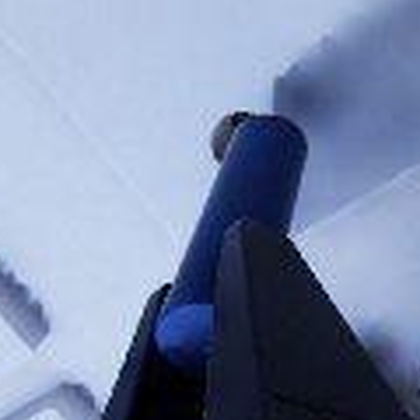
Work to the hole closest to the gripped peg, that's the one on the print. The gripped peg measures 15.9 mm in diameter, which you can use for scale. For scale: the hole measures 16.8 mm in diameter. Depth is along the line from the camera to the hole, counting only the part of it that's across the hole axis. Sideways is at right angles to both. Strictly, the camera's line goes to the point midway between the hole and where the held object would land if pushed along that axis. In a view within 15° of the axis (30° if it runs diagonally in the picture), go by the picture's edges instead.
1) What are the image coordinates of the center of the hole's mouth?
[246, 146]
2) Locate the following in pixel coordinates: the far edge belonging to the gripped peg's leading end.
[254, 172]
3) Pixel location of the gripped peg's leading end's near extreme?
[286, 117]
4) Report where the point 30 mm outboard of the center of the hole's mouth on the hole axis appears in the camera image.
[200, 224]
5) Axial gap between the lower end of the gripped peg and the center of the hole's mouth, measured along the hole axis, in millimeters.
10.7 mm
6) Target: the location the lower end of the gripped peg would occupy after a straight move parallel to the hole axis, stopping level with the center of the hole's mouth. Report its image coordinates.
[282, 121]
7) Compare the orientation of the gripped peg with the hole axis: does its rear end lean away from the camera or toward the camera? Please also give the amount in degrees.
Away, 4°
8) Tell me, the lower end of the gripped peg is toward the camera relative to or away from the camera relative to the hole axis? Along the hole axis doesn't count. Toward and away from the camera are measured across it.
Toward
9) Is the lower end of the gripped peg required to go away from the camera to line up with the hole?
Yes
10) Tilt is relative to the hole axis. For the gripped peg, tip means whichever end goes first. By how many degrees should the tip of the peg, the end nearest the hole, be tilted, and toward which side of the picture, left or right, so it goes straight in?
7° to the right
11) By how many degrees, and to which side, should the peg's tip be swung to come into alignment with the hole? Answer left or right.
7 degrees, right
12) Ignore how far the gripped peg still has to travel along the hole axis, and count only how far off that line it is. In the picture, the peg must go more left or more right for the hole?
More left
